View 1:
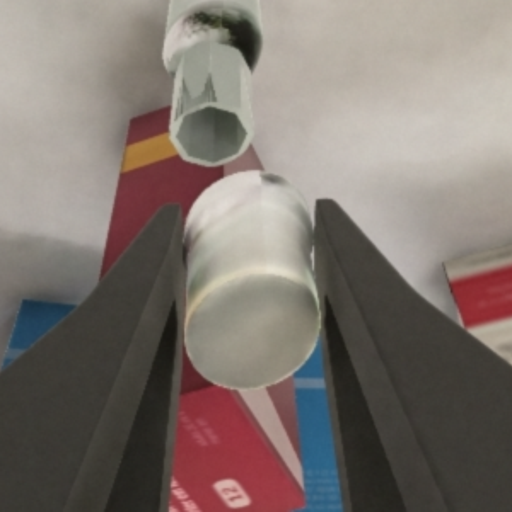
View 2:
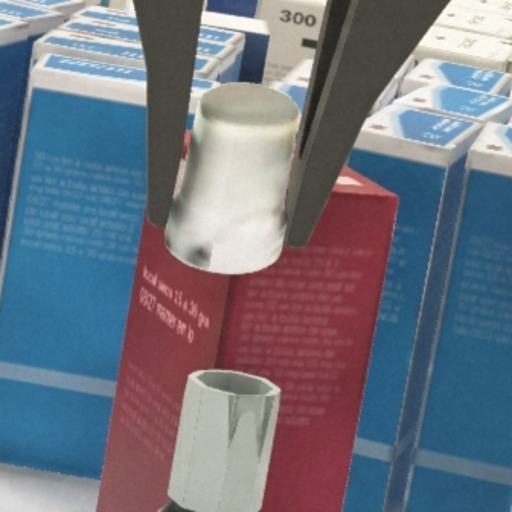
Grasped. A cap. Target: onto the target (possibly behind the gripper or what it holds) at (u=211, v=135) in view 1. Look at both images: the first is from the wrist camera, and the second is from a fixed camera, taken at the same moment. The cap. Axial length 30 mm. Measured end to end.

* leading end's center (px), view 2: (222, 245)
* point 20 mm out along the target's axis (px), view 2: (253, 279)
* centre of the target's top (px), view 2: (235, 383)
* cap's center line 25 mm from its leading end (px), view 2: (245, 126)

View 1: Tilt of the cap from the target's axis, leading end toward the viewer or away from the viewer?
away

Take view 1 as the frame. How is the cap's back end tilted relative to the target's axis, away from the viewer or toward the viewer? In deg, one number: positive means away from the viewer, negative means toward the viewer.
-17.6
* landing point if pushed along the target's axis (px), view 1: (243, 134)
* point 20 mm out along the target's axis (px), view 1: (209, 204)

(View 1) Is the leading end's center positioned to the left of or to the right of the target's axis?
right

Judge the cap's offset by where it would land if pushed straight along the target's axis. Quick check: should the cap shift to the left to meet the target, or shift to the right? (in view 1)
It should shift to the left.
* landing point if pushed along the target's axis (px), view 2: (200, 377)
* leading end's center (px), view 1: (246, 225)
